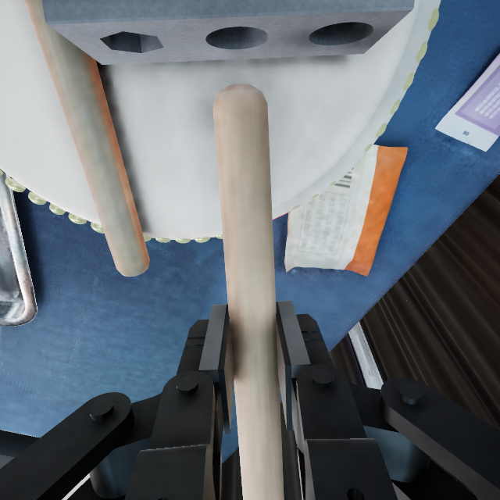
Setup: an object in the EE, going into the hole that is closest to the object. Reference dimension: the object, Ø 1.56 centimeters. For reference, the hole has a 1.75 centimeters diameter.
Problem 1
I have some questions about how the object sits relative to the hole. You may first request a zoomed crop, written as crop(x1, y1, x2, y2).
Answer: crop(70, 0, 370, 300)
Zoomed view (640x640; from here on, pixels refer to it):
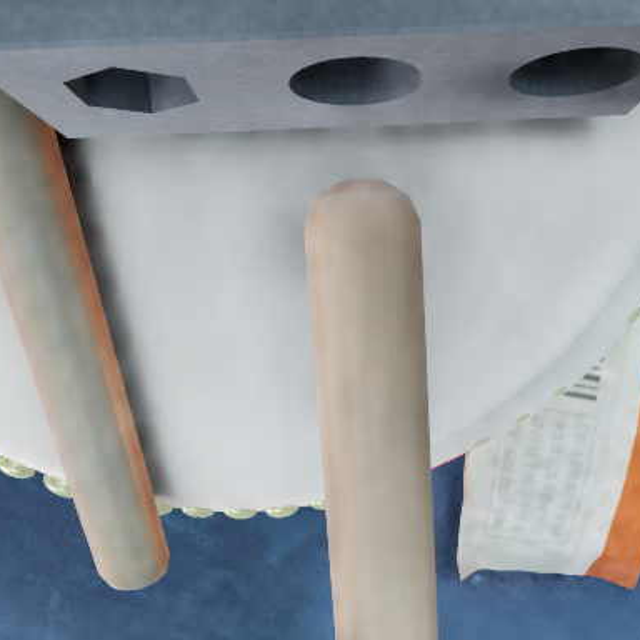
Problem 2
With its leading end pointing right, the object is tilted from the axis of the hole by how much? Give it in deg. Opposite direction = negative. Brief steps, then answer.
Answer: Leading end at (360, 185)
50 mm back along its center line: (381, 549)
If it were straight, that would be at (378, 550)
The difference has a component of 3.5 px right
At about 6.73 px/mm, that's 3.5 / 6.73 = 0.5 mm
Its tail end leans asin(0.5 / 50) = 1° that way, so its leading end points left
Answer: -1
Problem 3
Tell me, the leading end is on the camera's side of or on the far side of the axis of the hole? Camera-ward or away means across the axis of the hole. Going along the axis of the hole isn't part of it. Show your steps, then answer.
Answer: Leading end at (360, 185), hole at (356, 83)
Gap along the axis ≈ 12.8 mm
Pushed straight in, it lands at (354, 78)
Its miss has a component of 4.9 px towards the camera
Scale that way ≈ 2.77 px/mm
Offset = 4.9 / 2.77 = 1.8 mm
Answer: camera's side
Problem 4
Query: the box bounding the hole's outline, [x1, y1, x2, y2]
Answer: [288, 56, 423, 105]
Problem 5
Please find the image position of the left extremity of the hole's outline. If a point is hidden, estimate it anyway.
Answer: (288, 86)
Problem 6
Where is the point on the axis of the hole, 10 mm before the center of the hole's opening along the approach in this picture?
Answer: (360, 166)
